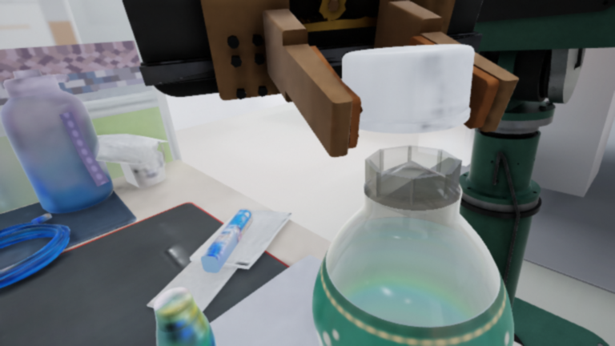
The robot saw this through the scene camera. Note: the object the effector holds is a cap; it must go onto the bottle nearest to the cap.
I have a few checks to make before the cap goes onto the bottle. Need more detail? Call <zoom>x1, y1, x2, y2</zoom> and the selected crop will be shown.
<zoom>220, 0, 470, 250</zoom>
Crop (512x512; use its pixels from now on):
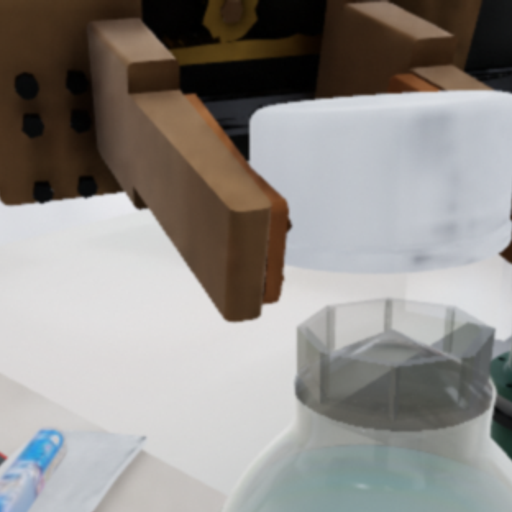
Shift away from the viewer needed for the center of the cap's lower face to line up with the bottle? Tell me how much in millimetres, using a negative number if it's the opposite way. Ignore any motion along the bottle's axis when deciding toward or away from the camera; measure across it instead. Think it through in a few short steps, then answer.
Leading end at (372, 239), bottle at (392, 327)
Gap along the axis ≈ 12.8 mm
Pushed straight on, it lands at (369, 336)
Its miss has a component of 9.5 px toward the viewer
Scale that way ≈ 2.79 px/mm
Offset = 9.5 / 2.79 = 3.4 mm
So: +3.4
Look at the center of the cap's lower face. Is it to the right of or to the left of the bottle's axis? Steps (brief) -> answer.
Leading end at (372, 239), bottle at (392, 327)
Gap along the axis ≈ 12.8 mm
Pushed straight on, it lands at (369, 336)
Its miss has a component of 22.8 px to the left
Scale that way ≈ 7.91 px/mm
Offset = 22.8 / 7.91 = 2.9 mm
So: left
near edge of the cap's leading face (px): (368, 275)
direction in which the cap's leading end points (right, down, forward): [0.07, 0.92, 0.39]
